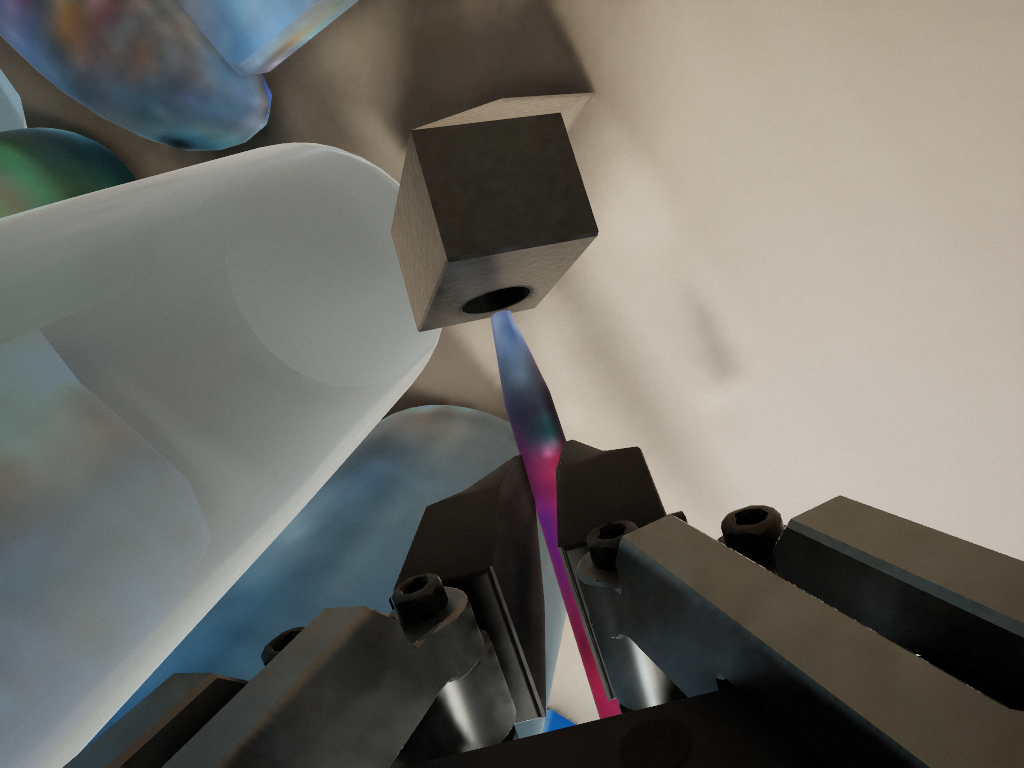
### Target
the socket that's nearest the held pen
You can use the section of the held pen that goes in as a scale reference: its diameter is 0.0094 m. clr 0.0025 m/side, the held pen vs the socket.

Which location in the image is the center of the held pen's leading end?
[500, 314]
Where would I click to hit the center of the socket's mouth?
[496, 300]
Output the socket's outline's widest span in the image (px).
71 px
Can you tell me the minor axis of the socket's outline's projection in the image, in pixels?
19 px
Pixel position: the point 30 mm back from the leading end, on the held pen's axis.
[545, 455]
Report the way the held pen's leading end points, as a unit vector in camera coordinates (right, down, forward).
[-0.29, -0.93, 0.20]
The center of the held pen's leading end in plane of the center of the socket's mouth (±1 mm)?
no
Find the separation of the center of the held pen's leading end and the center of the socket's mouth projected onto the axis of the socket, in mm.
3 mm
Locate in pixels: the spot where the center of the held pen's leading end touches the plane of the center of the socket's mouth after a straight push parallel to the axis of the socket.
[496, 300]
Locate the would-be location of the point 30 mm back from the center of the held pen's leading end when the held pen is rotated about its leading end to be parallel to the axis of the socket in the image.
[542, 456]
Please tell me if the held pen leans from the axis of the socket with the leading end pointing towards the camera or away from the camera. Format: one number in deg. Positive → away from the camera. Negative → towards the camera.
3
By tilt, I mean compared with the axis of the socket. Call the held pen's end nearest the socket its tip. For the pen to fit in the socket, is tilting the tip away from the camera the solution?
No
